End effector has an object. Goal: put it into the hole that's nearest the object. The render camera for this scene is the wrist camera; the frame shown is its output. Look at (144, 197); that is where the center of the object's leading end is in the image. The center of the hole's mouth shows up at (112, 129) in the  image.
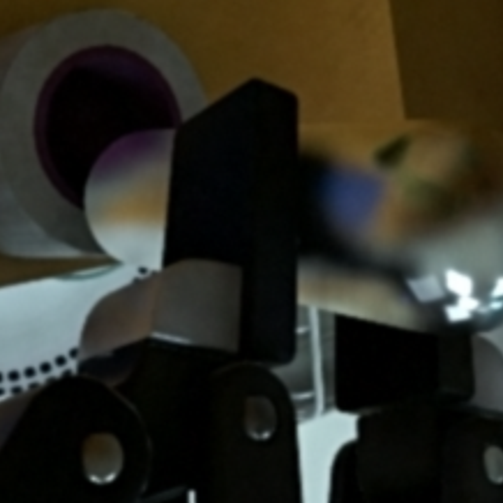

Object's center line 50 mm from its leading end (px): (291, 211)
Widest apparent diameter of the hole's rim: 148 px
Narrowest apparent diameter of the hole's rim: 127 px
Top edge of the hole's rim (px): (103, 56)
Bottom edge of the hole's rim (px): (121, 203)
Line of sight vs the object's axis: 26 degrees
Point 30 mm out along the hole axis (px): (200, 113)
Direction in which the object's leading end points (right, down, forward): [-0.57, 0.08, 0.82]
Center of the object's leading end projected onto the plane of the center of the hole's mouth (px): (116, 199)
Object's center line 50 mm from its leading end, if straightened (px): (322, 182)
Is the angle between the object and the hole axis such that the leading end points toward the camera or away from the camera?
Away
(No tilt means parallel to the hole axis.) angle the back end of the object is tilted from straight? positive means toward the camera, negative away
+8°
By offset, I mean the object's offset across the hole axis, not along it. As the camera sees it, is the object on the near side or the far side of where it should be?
the near side
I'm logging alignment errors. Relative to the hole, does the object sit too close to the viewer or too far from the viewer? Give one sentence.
It sits too close to the viewer.
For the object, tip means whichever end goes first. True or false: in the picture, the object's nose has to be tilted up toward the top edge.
False
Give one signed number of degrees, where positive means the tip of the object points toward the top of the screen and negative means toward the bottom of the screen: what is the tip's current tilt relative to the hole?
4
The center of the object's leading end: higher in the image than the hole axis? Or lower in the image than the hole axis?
Lower
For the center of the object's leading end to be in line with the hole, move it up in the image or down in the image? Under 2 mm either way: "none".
Up
